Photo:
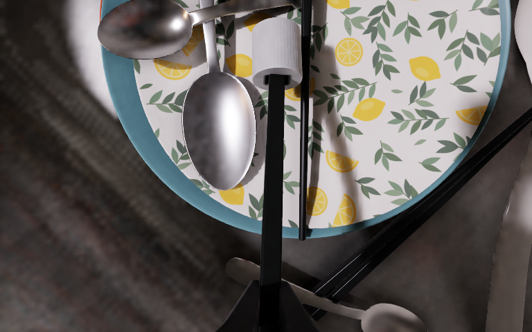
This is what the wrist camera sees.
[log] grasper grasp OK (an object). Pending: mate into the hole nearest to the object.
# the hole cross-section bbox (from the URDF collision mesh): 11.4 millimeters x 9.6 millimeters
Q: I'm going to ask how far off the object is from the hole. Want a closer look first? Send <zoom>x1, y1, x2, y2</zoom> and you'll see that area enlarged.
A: <zoom>210, 40, 310, 140</zoom>
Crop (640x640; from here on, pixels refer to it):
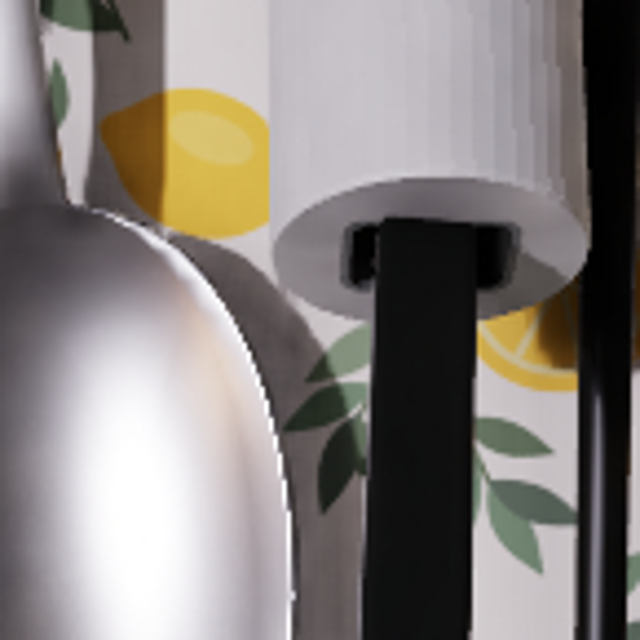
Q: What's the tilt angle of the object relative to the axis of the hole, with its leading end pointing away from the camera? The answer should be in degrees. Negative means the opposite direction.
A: +14
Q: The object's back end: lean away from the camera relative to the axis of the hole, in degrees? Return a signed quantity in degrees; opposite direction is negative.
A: -14
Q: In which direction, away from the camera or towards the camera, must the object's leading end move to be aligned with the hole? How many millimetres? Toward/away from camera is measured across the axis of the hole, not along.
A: 4 mm away
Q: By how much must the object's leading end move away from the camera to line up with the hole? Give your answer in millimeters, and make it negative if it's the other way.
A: +4
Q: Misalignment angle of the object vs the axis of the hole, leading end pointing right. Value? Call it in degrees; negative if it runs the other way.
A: +3
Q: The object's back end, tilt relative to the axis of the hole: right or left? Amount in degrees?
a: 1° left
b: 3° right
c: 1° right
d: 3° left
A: d
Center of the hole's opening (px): (429, 257)
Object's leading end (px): (426, 238)
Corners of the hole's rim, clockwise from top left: (352, 224), (515, 224), (501, 288), (348, 288)
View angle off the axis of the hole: 63°
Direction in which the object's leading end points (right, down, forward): [0.04, -0.90, 0.43]
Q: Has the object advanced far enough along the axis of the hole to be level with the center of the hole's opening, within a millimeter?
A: Yes
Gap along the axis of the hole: 1 mm
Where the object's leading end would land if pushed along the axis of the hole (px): (425, 229)
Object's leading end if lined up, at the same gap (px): (429, 267)
